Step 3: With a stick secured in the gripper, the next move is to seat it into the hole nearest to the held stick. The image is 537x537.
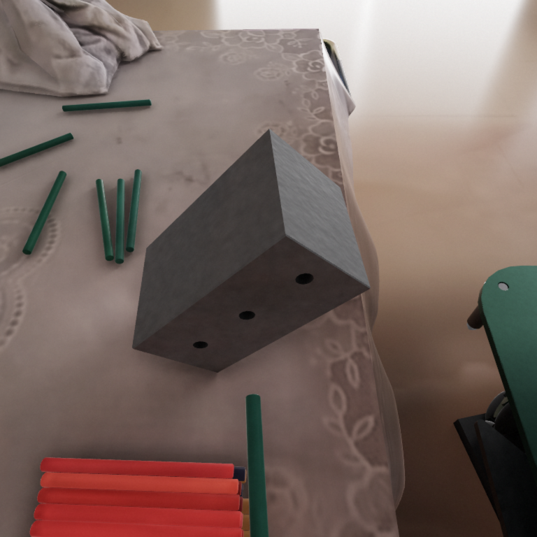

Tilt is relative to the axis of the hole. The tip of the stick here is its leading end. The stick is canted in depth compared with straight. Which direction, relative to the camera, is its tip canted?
Away from the camera
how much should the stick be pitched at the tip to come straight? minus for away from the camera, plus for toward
+1.7°
